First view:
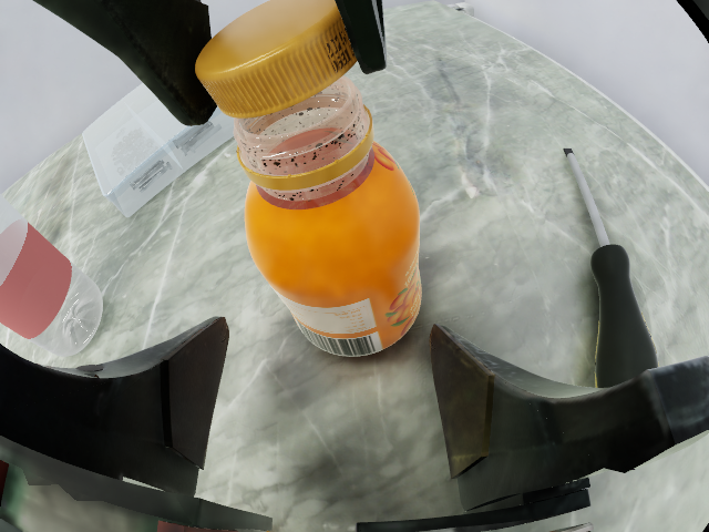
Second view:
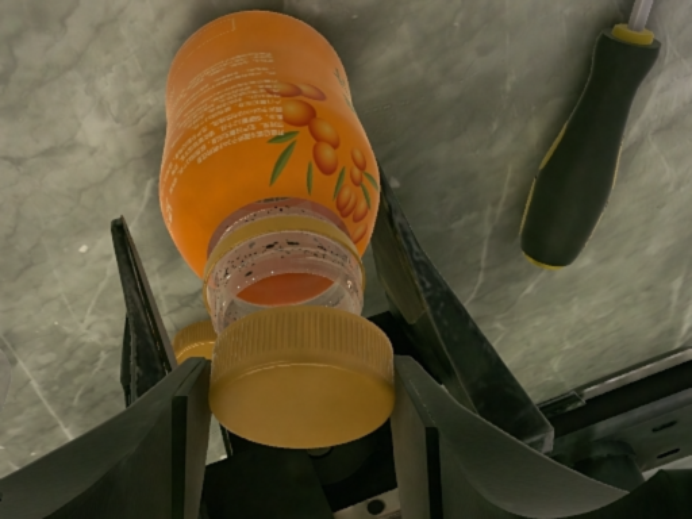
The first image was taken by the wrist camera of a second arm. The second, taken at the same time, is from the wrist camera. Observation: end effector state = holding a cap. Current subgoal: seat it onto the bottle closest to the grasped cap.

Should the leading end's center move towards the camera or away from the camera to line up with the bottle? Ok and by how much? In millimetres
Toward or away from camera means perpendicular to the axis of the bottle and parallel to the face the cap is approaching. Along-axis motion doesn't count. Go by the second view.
Towards, 1 mm

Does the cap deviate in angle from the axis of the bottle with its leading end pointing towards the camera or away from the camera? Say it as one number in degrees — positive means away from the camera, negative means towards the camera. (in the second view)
-6.3

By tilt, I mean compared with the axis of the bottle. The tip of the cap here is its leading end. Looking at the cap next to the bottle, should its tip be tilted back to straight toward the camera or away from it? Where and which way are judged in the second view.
Its tip should be tilted back away from the camera.

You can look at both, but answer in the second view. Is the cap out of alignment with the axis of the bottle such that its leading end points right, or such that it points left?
Right
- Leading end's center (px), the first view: (287, 64)
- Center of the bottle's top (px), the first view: (292, 100)
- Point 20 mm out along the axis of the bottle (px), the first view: (271, 34)
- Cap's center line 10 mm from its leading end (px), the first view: (270, 32)
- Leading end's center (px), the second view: (303, 358)
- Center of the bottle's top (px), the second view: (290, 321)
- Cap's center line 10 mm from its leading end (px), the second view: (302, 398)
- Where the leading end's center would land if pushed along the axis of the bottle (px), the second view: (297, 321)
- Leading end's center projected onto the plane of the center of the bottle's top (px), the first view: (298, 100)
